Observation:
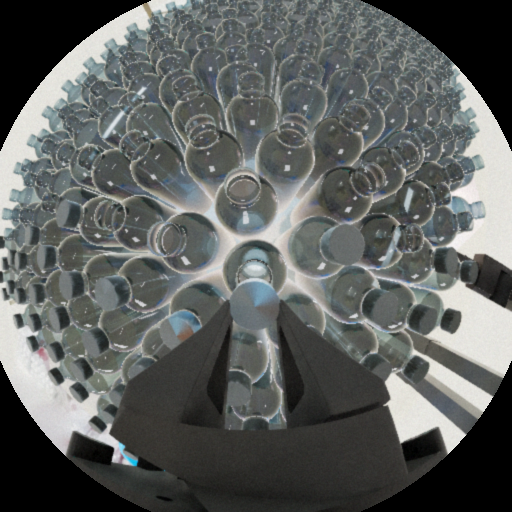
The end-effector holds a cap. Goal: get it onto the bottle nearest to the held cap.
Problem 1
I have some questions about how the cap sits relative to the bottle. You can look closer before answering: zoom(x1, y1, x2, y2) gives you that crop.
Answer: zoom(220, 220, 350, 350)
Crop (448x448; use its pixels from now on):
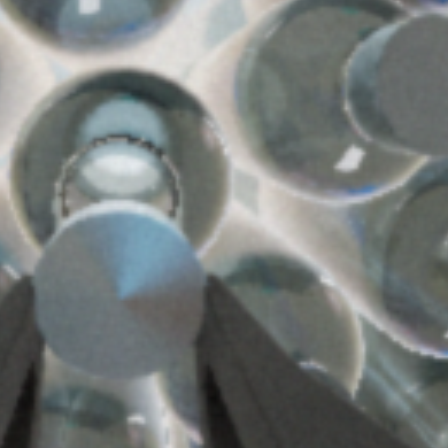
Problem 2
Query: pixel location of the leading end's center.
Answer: [119, 276]
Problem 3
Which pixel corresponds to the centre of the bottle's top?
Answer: [118, 209]
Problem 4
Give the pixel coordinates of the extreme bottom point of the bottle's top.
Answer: [118, 273]
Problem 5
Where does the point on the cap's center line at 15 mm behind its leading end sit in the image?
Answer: [119, 296]
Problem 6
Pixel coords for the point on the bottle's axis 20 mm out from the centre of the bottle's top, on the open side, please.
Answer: [116, 227]
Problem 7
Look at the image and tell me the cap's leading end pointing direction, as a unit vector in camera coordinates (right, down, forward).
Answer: [-0.01, 0.01, 1.00]
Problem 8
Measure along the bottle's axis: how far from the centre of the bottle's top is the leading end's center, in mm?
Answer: Can't tell exactly from nearly end-on: about 0 to 8 mm. A side view would help.
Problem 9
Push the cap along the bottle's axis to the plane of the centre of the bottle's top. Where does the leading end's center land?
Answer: [119, 270]
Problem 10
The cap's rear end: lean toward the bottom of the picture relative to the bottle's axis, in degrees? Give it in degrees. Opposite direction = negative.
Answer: -2
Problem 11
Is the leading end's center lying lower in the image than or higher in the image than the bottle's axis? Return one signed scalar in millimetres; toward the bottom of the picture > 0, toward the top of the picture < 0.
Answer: 11.7
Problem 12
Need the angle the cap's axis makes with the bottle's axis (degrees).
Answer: 2 degrees
